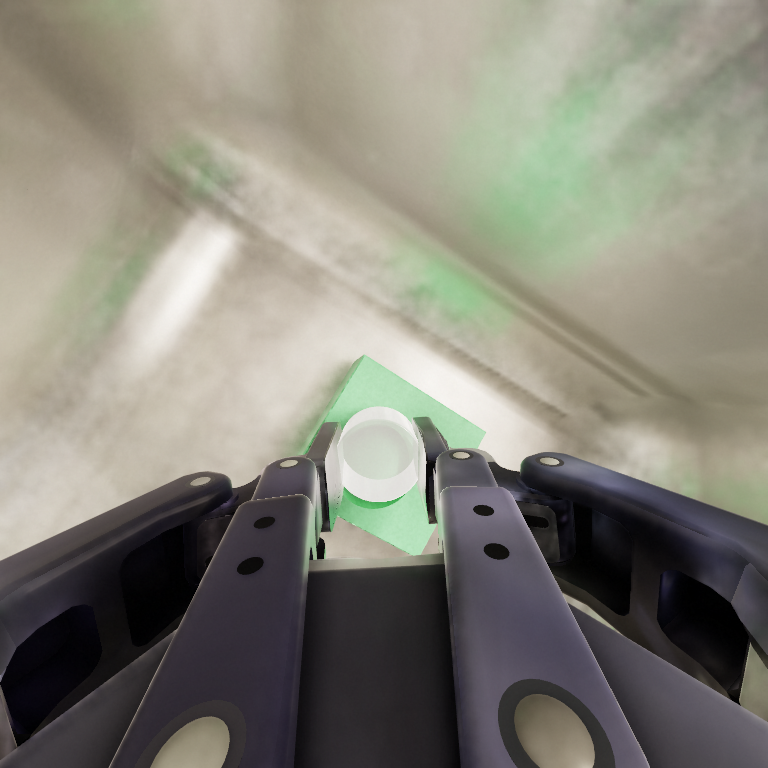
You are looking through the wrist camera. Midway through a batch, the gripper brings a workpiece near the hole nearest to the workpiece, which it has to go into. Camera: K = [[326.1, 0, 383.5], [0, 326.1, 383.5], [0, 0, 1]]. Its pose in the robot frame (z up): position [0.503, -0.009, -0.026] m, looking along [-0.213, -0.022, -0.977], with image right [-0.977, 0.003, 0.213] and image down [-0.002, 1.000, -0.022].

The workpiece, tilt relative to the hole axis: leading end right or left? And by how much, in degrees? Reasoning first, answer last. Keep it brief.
Leading end at (378, 443)
10 mm back along its center line: (378, 453)
If it were straight, that would be at (384, 448)
The difference has a component of 5.3 px left
At about 2.74 px/mm, that's 5.3 / 2.74 = 1.9 mm
Its rear end leans asin(1.9 / 10) = 11° that way, so its leading end points right
Answer: 11 degrees right
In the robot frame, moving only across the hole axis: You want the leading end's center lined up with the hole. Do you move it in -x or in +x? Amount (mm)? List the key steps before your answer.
Move right ≈ 0.0 mm, along [-1.00, 0.00, 0.00]
Move down in the image ≈ 9.8 mm, along [0.00, 1.00, 0.00]
x: 0.0 × -1.0 + 9.8 × 0.0 = 0.0 mm
Answer: 0.0 mm
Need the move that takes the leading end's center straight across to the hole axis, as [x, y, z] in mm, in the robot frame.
[0.0, 9.8, 0.0]
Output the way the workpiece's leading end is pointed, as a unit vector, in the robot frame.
[-0.19, -0.18, -0.96]
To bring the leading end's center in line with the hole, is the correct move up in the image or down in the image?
Down
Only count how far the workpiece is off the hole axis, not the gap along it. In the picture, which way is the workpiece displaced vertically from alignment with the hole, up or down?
Up
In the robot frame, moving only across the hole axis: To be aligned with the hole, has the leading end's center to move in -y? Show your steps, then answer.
Move right ≈ 0.0 mm, along [-1.00, 0.00, 0.00]
Move down in the image ≈ 9.8 mm, along [0.00, 1.00, 0.00]
y: 0.0 × 0.0 + 9.8 × 1.0 = 9.8 mm
Answer: No
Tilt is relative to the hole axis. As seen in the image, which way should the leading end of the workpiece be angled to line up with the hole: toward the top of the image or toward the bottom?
bottom
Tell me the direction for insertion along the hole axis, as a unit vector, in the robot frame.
[0.00, 0.00, -1.00]
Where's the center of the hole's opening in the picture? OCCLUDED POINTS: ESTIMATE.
(376, 466)
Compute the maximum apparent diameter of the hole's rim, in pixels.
86
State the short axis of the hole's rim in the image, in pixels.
81
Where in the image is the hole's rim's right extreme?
(416, 464)
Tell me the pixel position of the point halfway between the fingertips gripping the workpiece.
(378, 446)
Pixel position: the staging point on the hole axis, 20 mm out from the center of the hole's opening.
(387, 479)
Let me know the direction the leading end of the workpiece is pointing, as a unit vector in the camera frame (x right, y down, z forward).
[-0.01, -0.16, 0.99]
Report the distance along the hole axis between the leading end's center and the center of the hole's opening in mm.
4.9 mm
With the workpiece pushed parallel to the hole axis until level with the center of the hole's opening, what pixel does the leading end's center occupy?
(376, 441)
